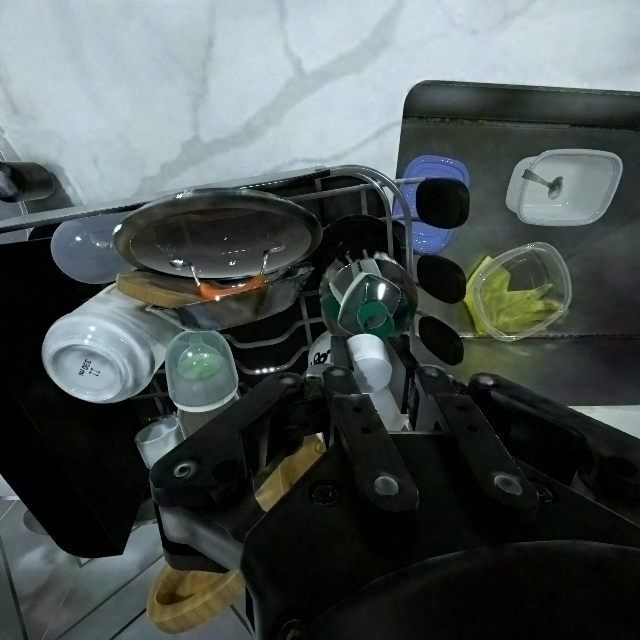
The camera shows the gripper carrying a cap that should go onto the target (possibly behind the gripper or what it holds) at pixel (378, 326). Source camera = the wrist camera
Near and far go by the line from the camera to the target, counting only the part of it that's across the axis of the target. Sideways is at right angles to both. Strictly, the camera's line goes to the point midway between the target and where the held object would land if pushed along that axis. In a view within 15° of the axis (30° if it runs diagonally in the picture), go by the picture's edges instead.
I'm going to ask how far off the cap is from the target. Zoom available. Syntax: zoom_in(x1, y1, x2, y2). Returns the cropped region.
zoom_in(240, 280, 400, 440)
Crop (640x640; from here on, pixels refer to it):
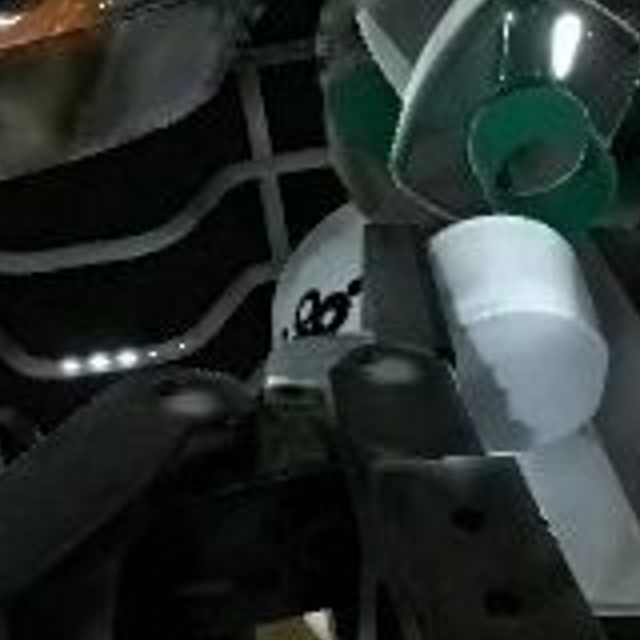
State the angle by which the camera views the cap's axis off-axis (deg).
39 degrees
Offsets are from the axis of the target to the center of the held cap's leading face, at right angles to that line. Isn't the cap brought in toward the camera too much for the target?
Yes
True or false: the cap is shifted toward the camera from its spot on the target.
True
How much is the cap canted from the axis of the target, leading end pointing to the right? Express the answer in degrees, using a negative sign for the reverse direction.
3
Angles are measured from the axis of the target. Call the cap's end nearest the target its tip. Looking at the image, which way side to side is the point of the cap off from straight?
Right
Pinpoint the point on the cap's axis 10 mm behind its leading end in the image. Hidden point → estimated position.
(503, 339)
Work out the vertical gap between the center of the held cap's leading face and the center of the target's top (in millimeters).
35.5 mm
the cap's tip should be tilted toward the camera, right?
no
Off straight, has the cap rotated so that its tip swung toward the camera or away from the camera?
Toward the camera
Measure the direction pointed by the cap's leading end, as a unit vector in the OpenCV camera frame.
[-0.05, -0.54, 0.84]
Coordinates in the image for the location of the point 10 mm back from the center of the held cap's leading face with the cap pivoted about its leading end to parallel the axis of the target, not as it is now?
(504, 331)
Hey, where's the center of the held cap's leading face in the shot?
(490, 289)
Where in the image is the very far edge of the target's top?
(573, 239)
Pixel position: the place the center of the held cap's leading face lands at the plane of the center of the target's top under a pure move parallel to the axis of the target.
(450, 168)
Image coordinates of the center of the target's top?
(553, 187)
